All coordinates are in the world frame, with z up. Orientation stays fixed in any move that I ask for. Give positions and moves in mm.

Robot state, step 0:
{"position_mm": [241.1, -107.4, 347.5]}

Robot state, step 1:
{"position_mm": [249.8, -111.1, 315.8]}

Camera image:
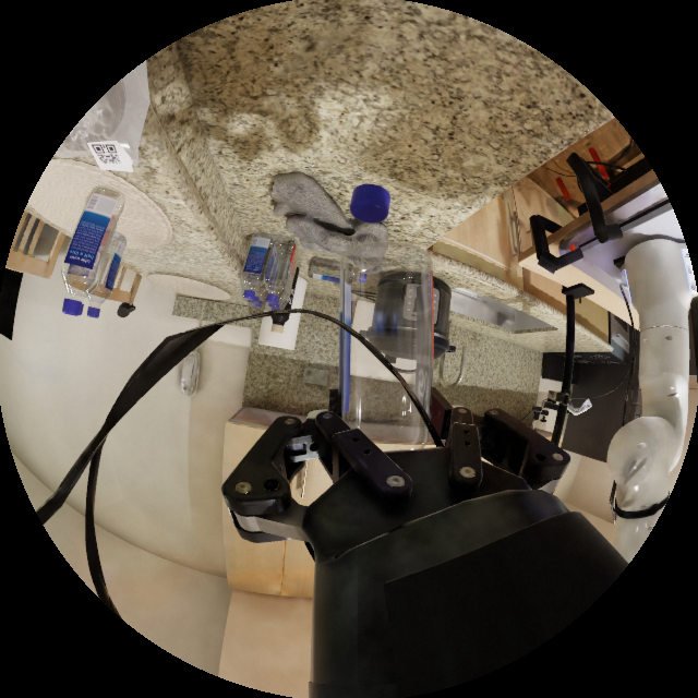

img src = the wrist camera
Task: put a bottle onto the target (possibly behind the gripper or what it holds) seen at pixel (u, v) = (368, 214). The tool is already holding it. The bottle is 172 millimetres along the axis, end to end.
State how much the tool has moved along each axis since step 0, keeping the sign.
[8.7, -3.7, -31.7]
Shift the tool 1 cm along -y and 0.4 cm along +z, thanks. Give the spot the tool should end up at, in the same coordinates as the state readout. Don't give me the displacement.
[249.8, -121.1, 319.8]
